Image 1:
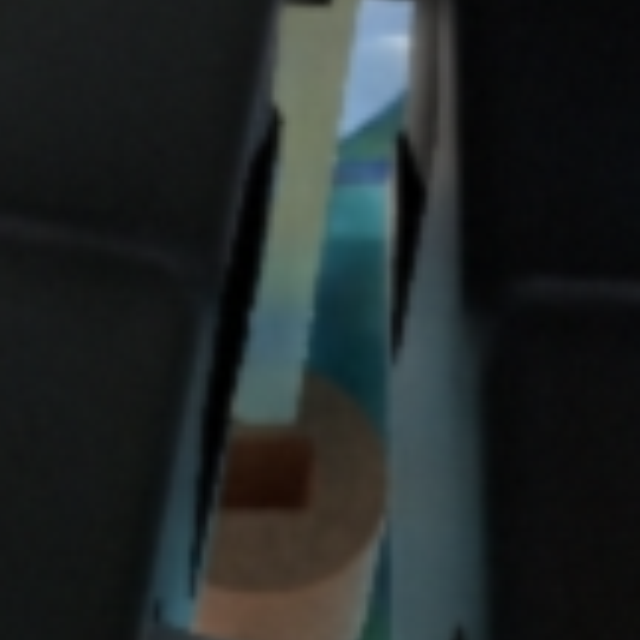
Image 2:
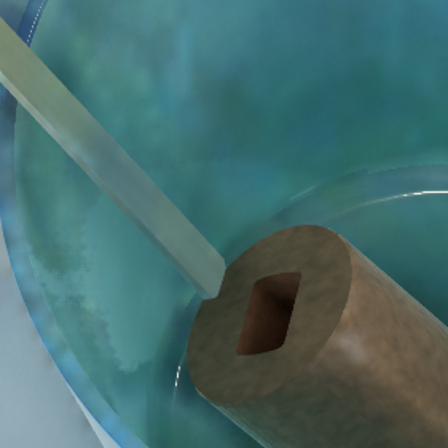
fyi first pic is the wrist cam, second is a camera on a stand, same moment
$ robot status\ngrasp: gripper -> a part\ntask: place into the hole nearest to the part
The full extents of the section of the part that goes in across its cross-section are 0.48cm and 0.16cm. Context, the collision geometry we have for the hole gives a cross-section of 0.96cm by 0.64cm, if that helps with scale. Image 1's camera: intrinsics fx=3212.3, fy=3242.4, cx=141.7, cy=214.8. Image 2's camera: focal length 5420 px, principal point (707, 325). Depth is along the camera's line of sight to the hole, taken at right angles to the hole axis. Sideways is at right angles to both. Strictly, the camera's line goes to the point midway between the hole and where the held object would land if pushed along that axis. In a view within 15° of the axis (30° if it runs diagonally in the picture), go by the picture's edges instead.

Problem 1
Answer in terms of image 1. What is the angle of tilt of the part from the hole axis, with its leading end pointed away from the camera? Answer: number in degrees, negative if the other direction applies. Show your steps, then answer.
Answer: If it were straight, the part would be seen about 29° from end-on
It's seen about 20° from end-on
Its rear end leans 29 - 20 = 9° towards the camera, so its leading end points away from the camera
Answer: 9
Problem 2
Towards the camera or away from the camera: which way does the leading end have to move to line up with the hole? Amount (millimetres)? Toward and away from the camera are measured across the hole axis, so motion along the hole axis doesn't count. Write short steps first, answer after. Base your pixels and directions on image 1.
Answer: Image 1: leading end at (265, 415), hole at (257, 473)
Image 2: leading end at (216, 282), hole at (268, 313)
Let g be the gap along the axis, d the offset away from image 1's camera, and s the offset to the right in image 1
s ≈ 0.1 mm
In image 1 it looks 4.5 mm out along the axis: 0.46 g + 0.89 d = 4.5
In image 2 it looks 5.9 mm out along the axis: 0.8 g + 0.51 d + 0.3 s = 5.9
Solving: g = 6.1 mm, d = 1.9 mm
Answer: 1.9 mm towards
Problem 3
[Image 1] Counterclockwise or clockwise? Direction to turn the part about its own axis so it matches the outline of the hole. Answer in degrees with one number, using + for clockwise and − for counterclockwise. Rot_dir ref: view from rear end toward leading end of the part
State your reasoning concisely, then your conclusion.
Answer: Across its leading end, its midline runs from (235, 414) to (295, 417)
Matched to the hole, that would run from (235, 416) to (295, 415)
So it's rolled about 3° clockwise
Answer: -3
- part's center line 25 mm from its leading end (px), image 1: (281, 298)
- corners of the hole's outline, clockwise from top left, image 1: (196, 438), (315, 438), (319, 510), (198, 510)
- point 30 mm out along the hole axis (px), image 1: (281, 279)
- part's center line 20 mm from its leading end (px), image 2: (113, 173)
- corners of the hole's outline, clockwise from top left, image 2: (255, 279), (303, 267), (282, 348), (234, 359)
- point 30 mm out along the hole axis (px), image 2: (76, 152)
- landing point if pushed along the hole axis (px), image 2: (255, 314)
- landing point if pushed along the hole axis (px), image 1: (260, 452)
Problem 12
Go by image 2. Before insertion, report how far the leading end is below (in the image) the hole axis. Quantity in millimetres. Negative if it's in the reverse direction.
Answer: 0.9
